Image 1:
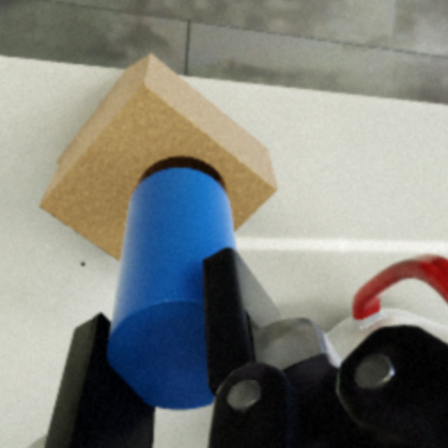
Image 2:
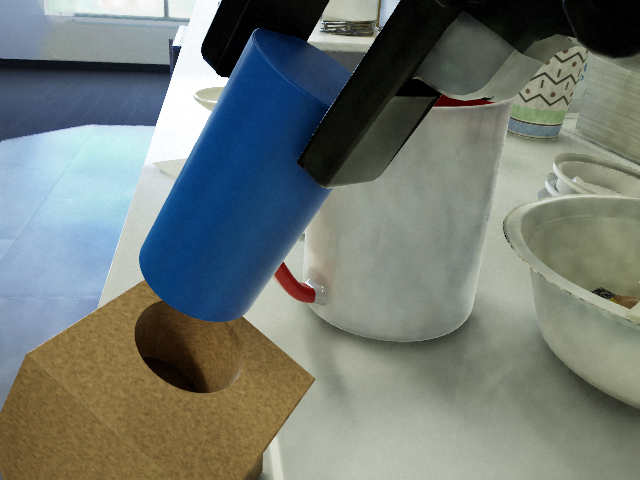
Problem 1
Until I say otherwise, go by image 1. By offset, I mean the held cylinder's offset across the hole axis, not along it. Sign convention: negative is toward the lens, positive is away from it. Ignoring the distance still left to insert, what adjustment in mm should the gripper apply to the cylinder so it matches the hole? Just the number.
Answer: 9
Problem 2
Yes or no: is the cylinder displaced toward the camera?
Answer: Yes
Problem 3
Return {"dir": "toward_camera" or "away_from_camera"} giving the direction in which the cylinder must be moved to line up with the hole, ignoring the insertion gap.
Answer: {"dir": "away_from_camera"}
